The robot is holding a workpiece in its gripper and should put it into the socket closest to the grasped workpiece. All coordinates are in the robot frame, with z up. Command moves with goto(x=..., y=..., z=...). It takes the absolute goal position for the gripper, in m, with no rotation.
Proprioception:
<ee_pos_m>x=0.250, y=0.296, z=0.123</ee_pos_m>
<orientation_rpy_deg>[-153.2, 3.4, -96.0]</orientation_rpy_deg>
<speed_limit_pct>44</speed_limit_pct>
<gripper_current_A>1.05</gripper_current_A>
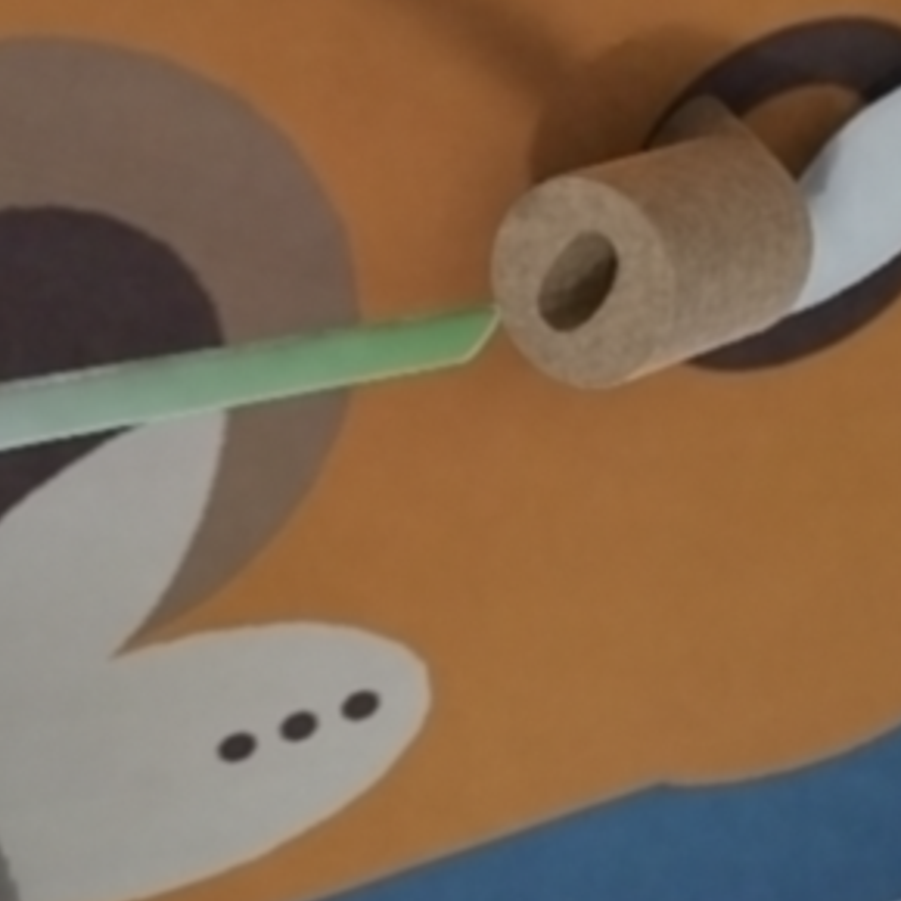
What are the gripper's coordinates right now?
x=0.250, y=0.296, z=0.123
